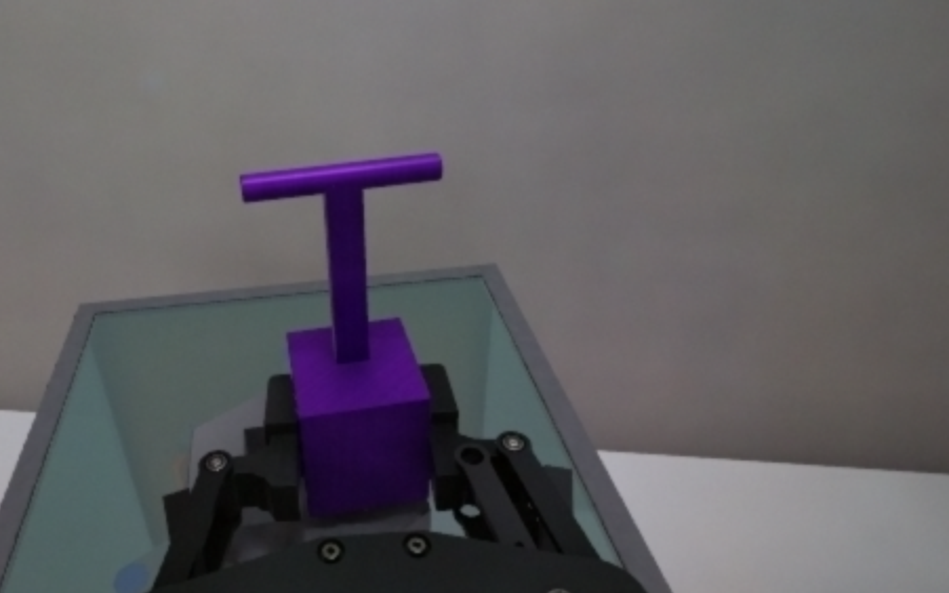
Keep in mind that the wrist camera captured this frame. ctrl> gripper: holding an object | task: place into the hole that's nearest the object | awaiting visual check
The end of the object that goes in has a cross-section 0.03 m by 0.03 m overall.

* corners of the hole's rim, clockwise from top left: [243, 428], [352, 415], [369, 509], [243, 525]
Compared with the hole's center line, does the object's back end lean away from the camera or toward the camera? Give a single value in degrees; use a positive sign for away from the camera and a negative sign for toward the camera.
1
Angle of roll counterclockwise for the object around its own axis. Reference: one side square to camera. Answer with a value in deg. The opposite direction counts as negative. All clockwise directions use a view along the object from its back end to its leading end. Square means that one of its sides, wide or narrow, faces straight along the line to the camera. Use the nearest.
8
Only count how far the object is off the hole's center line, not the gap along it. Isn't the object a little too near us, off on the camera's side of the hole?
Yes
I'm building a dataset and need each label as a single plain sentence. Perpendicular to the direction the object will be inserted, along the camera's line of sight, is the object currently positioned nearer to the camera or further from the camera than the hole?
It is positioned nearer to the camera.
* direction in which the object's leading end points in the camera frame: [0.06, 0.87, 0.49]
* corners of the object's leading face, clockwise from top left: [296, 427], [400, 411], [429, 499], [309, 518]
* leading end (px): [358, 460]
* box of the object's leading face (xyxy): [296, 411, 429, 518]
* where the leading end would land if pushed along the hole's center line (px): [359, 472]
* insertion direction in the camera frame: [0.06, 0.87, 0.50]
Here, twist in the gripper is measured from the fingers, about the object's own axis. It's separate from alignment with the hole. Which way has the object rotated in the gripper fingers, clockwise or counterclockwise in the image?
Counterclockwise
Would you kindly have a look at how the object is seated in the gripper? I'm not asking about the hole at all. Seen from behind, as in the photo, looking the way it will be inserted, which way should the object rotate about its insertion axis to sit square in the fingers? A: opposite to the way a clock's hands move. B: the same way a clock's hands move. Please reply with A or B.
B
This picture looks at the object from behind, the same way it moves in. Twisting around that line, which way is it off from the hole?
Counterclockwise.
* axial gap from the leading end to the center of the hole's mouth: 4.6 mm
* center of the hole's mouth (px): [302, 466]
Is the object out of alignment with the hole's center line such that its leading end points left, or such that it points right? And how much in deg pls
0°
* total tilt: 1°
